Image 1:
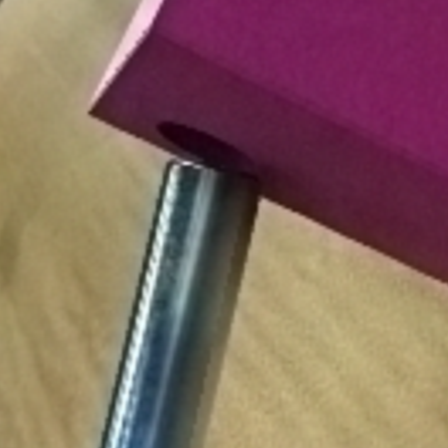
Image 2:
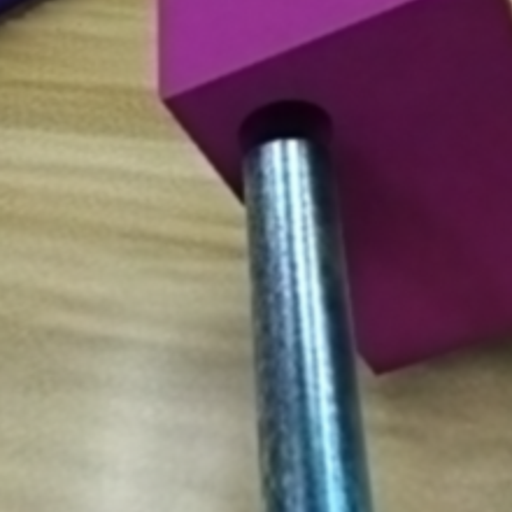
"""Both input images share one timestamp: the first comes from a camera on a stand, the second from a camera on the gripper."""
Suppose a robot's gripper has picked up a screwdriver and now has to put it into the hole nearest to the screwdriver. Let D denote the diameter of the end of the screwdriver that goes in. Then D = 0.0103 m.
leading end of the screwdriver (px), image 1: [216, 168]
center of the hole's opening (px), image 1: [206, 147]
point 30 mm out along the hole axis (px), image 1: [78, 418]
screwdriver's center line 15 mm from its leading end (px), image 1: [184, 308]
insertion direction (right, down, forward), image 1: [0.35, -0.88, 0.34]
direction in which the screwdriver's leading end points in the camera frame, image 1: [0.19, -0.97, 0.13]
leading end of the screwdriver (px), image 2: [287, 155]
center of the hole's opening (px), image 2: [285, 134]
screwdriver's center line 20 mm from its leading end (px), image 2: [302, 336]
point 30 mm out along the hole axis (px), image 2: [325, 387]
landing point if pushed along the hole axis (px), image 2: [286, 146]
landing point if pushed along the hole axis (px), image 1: [221, 156]
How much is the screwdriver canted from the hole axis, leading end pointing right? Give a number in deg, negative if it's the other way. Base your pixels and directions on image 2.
+4
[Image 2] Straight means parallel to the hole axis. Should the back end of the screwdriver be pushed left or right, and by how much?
Right, 4°
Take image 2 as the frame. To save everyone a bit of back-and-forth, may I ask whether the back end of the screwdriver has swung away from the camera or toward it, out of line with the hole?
Away
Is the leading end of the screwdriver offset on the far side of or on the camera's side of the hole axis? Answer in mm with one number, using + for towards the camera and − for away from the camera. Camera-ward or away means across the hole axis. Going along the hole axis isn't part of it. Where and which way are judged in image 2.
-2.1
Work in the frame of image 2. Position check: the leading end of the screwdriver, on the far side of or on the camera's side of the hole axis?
far side
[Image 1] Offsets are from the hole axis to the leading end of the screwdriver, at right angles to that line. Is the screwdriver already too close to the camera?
No
